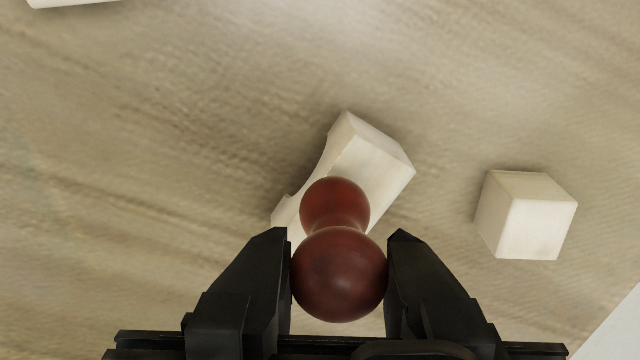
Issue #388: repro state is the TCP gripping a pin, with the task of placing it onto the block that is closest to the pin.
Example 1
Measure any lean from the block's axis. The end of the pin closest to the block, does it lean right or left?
It leans right.
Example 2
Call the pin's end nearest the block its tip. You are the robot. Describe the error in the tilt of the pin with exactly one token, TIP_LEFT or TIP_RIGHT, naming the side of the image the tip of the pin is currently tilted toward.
TIP_RIGHT
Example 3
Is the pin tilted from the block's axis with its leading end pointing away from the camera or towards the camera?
Away
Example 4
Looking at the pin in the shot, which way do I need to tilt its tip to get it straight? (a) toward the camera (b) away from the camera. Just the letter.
a
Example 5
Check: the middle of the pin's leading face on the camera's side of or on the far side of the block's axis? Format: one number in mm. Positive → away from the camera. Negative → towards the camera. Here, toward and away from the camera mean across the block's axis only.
-9.5
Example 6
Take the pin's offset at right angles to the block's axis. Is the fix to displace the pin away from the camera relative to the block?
Yes
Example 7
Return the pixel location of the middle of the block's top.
[341, 213]
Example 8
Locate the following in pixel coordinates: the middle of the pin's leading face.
[334, 203]
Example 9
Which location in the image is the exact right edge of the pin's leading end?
[365, 197]
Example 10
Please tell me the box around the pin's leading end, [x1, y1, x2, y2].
[302, 174, 365, 231]
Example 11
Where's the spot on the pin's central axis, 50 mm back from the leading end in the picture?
[338, 280]
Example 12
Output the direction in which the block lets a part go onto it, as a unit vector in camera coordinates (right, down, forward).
[-0.08, -0.45, 0.89]
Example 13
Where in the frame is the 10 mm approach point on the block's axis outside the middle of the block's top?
[344, 227]
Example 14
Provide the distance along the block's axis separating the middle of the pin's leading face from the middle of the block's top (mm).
7.5 mm
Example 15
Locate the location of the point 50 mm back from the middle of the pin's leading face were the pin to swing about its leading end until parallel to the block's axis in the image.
[354, 293]
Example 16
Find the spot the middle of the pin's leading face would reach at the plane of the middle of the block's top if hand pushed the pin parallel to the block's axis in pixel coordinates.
[332, 194]
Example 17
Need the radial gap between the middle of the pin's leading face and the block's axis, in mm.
9.7 mm
